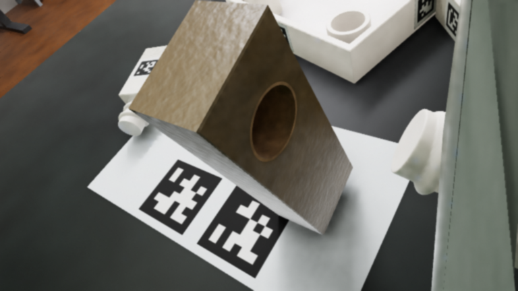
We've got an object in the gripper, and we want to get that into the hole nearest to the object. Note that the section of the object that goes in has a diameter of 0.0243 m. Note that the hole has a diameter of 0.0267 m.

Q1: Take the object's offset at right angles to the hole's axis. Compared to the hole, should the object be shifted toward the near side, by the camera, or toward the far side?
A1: Toward the far side, 1.7 mm.
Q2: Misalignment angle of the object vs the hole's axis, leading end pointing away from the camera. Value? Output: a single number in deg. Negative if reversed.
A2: -24
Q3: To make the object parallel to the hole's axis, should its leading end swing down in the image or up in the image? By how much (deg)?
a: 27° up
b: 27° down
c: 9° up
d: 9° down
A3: d
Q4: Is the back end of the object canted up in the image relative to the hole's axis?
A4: No
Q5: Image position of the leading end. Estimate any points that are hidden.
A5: (407, 140)
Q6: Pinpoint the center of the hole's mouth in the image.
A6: (275, 122)
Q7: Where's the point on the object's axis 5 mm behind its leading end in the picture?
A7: (424, 148)
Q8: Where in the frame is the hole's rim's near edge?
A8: (254, 117)
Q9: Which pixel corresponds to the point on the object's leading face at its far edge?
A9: (400, 137)
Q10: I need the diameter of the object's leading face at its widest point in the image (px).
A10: 72
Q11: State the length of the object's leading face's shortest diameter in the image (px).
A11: 17
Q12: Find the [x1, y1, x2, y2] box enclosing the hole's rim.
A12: [252, 85, 295, 158]
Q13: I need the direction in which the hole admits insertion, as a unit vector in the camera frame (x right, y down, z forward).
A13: [-0.80, -0.27, 0.54]
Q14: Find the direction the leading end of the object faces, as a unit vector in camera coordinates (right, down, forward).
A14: [-0.90, -0.41, 0.14]
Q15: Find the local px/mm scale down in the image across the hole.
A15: 2.8
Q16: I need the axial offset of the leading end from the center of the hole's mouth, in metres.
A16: 0.0444
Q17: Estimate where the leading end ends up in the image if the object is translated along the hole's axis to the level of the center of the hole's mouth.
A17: (276, 108)
